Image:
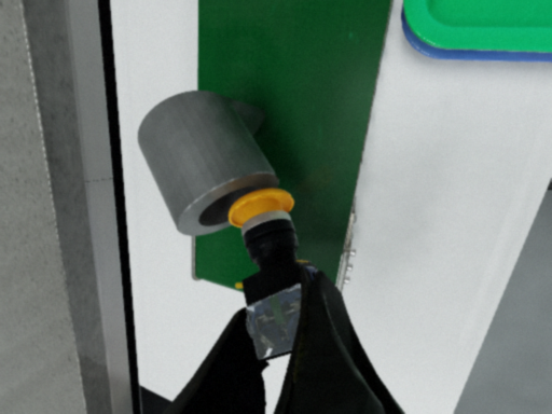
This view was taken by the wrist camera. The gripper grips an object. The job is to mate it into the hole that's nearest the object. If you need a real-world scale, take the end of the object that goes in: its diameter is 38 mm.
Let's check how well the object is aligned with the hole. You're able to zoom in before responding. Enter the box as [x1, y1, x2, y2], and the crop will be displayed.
[130, 100, 400, 370]
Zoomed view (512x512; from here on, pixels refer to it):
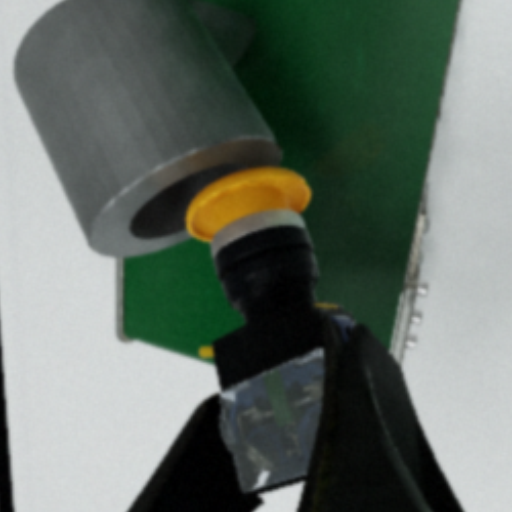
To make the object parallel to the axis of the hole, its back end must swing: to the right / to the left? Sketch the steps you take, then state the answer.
Leading end at (245, 197)
50 mm back along its center line: (295, 361)
If it were straight, that would be at (333, 346)
The difference has a component of 40.3 px to the left
At about 3.79 px/mm, that's 40.3 / 3.79 = 10.6 mm
Its back end leans asin(10.6 / 50) = 12° that way, so its leading end points to the right
Answer: Right
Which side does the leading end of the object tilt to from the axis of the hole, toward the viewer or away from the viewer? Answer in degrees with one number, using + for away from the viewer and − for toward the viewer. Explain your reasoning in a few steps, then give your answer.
If it were straight, the object would be seen about 72° from end-on
It's seen about 61° from end-on
Its back end leans 72 - 61 = 11° toward the viewer, so its leading end points away from the viewer
Answer: 11
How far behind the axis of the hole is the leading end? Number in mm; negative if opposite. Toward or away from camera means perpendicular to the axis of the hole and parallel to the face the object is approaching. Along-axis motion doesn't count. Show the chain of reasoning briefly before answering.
Leading end at (245, 197), hole at (193, 203)
Gap along the axis ≈ 4.6 mm
Pushed straight in, it lands at (238, 184)
Its miss has a component of 5.7 px away from the viewer
Scale that way ≈ 1.16 px/mm
Offset = 5.7 / 1.16 = 4.9 mm
Answer: 4.9
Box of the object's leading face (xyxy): [187, 162, 300, 225]
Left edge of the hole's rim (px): (133, 236)
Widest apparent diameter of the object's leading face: 116 px
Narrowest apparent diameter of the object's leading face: 56 px
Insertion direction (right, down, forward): [-0.50, -0.82, 0.27]
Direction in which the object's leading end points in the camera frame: [-0.29, -0.85, 0.45]
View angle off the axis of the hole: 69°
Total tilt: 16°
